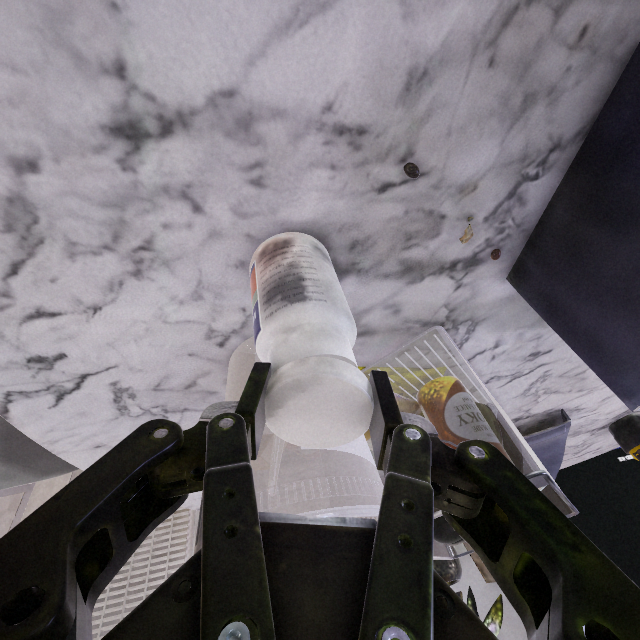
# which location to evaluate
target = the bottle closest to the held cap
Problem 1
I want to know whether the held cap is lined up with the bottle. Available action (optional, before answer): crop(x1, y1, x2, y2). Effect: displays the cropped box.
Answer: crop(230, 270, 410, 450)
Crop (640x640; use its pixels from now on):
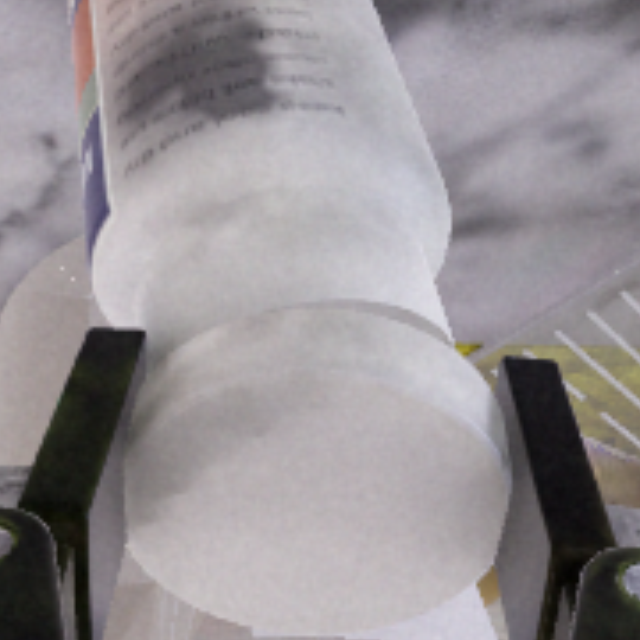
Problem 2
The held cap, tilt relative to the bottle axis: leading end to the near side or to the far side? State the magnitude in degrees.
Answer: 11 degrees to the far side
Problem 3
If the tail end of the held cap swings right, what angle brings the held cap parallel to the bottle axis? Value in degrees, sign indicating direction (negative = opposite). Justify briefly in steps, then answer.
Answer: Leading end at (315, 449)
10 mm back along its center line: (314, 514)
If it were straight, that would be at (331, 521)
The difference has a component of 15.2 px left
At about 8.54 px/mm, that's 15.2 / 8.54 = 1.8 mm
Its tail end leans asin(1.8 / 10) = 10° that way, so its leading end points right
Answer: 10
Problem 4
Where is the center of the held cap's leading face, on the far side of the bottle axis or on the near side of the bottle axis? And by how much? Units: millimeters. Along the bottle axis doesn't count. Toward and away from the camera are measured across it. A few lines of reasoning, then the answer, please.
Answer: Leading end at (315, 449), bottle at (306, 403)
Gap along the axis ≈ 7.2 mm
Pushed straight on, it lands at (305, 401)
Its miss has a component of 2.5 px to the near side
Scale that way ≈ 4.45 px/mm
Offset = 2.5 / 4.45 = 0.6 mm
Answer: 0.6 mm to the near side
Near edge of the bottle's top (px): (284, 304)
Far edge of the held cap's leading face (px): (335, 569)
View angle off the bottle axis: 56 degrees
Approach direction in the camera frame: [-0.19, -0.69, 0.70]
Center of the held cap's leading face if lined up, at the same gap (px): (316, 451)
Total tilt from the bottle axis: 15 degrees
